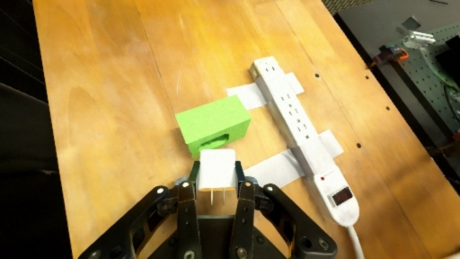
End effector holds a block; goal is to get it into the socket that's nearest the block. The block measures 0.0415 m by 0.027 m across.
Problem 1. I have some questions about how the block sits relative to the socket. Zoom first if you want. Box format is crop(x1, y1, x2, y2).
crop(160, 110, 270, 220)
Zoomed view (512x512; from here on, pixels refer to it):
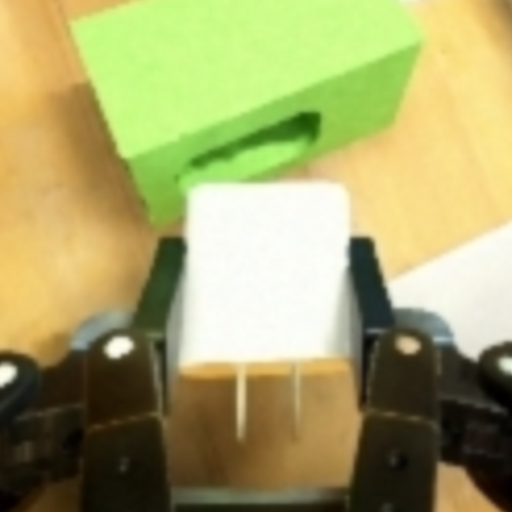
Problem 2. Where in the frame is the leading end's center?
(267, 200)
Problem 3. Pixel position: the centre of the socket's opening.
(251, 155)
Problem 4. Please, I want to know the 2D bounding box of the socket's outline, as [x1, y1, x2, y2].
[176, 111, 320, 197]
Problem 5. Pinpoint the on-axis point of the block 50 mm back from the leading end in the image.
(268, 407)
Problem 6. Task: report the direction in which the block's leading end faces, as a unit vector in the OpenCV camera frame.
[-0.04, -0.87, 0.48]
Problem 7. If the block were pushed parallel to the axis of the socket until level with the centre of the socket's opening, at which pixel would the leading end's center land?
(246, 157)
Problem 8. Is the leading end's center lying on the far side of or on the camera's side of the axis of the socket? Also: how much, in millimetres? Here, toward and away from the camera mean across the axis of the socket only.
Unclear from this view: somewhere between 6.0 mm to the camera's side and 7.0 mm to the far side. A closer look or another angle would help.
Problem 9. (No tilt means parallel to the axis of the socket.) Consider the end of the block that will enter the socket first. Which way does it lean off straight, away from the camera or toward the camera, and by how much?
Away from the camera, 3.5°
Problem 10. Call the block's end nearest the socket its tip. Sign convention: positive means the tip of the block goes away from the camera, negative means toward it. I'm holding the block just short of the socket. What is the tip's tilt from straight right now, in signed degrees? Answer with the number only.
3.5
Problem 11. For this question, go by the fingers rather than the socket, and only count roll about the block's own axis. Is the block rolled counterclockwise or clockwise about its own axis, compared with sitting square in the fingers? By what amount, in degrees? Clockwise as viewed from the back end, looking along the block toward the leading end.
clockwise, 0.4 degrees
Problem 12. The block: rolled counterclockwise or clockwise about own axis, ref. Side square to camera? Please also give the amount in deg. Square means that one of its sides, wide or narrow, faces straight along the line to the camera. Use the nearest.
clockwise, 0.5 degrees
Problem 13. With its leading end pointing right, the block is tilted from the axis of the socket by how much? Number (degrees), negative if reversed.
24.0
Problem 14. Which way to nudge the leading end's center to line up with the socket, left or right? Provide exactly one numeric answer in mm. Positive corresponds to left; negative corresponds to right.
-1.5
